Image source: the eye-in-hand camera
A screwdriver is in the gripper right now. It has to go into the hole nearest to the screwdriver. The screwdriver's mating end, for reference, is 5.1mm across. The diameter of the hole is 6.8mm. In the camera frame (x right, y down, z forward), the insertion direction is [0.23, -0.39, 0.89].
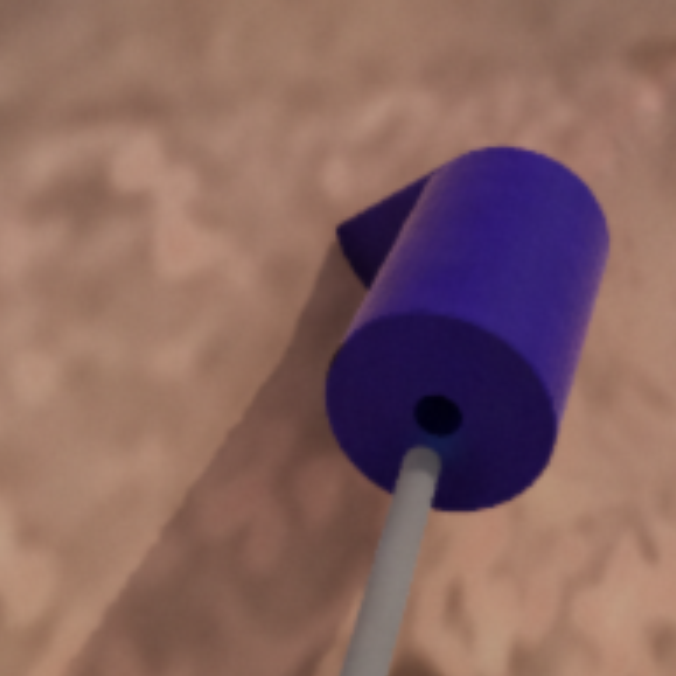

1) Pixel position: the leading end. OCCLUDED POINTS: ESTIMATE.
[422, 462]
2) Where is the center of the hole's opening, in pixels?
[437, 415]
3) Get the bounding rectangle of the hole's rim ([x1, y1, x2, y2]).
[414, 394, 462, 436]
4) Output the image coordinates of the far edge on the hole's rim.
[430, 434]
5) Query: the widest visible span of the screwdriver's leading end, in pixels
37
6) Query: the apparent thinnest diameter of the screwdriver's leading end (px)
32
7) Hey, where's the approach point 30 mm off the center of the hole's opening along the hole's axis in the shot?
[379, 558]
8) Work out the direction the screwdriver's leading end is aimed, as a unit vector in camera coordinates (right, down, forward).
[0.14, -0.31, 0.94]
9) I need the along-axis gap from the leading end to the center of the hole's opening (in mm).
3
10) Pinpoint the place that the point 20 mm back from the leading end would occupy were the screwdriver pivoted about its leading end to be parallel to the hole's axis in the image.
[383, 558]
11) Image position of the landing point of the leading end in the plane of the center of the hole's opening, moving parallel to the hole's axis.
[427, 450]
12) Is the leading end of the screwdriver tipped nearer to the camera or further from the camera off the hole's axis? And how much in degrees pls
6 deg further
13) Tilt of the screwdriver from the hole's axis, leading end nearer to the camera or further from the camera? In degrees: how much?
6 deg further
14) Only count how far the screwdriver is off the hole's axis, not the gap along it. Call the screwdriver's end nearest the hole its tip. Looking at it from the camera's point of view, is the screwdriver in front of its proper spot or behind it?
behind
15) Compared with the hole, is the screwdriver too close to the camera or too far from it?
Too far
